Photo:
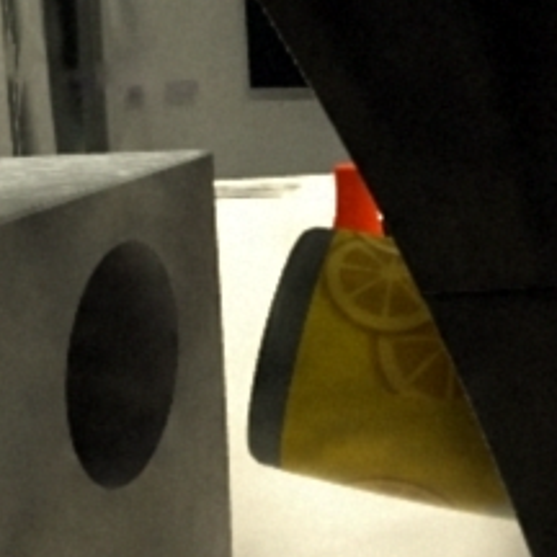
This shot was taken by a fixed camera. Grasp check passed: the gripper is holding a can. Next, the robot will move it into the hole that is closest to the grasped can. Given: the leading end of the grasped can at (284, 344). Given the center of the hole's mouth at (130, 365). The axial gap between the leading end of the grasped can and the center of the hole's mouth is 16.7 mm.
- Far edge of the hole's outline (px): (177, 367)
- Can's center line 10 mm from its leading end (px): (369, 362)
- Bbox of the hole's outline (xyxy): [65, 240, 178, 488]
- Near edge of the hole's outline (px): (65, 362)
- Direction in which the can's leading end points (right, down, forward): [-0.90, -0.16, 0.40]
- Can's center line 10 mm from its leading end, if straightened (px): (370, 348)
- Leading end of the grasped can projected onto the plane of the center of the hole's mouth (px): (151, 335)
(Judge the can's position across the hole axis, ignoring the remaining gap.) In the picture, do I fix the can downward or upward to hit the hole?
Fix it downward in the picture.
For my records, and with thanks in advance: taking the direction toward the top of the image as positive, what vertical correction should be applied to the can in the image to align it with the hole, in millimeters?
-3.9 mm
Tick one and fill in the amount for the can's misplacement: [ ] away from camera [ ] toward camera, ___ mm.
Away from camera, 5.1 mm
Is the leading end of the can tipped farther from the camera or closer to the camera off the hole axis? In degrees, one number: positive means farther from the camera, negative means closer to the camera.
-3
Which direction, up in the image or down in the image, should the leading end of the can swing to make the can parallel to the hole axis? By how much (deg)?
10° down
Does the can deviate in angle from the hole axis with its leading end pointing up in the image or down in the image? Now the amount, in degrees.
10° up
